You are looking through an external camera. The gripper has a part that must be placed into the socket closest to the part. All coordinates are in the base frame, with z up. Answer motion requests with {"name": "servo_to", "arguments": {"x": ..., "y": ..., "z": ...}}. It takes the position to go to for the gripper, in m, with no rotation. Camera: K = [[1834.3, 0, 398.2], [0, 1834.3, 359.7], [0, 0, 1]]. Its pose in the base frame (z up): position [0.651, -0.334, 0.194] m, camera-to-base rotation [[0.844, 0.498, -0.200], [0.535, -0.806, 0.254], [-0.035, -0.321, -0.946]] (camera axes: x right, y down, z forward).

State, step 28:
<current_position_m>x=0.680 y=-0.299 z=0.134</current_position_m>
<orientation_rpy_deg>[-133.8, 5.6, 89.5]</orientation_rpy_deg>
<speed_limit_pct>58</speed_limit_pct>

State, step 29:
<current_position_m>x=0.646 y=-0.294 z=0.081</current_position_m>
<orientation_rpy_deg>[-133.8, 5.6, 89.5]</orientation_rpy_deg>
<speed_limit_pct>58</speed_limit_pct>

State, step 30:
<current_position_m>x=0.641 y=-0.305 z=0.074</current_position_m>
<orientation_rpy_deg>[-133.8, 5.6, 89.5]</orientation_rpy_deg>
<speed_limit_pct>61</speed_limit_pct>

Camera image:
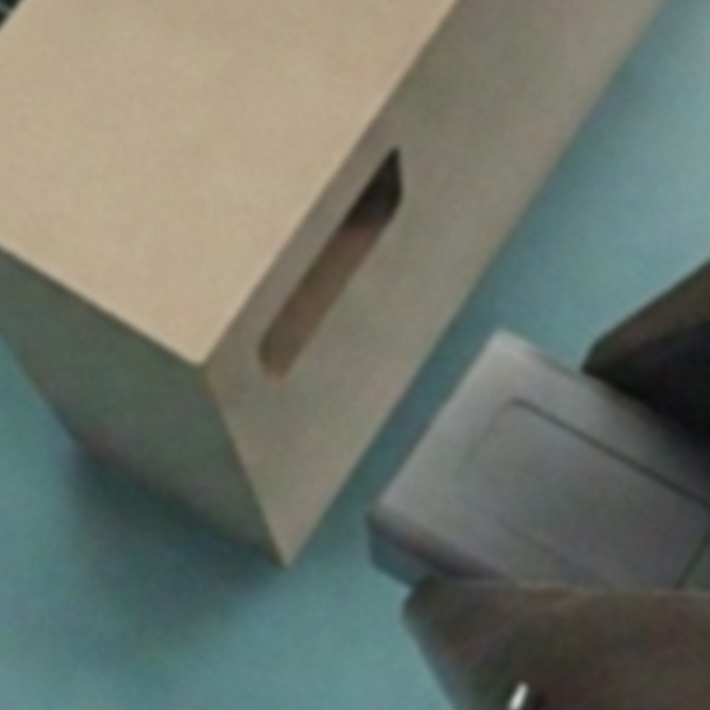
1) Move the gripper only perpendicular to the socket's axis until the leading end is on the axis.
{"name": "servo_to", "arguments": {"x": 0.641, "y": -0.296, "z": 0.067}}
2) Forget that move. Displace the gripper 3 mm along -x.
{"name": "servo_to", "arguments": {"x": 0.638, "y": -0.305, "z": 0.074}}
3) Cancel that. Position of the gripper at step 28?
x=0.680 y=-0.299 z=0.134
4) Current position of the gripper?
x=0.641 y=-0.305 z=0.074
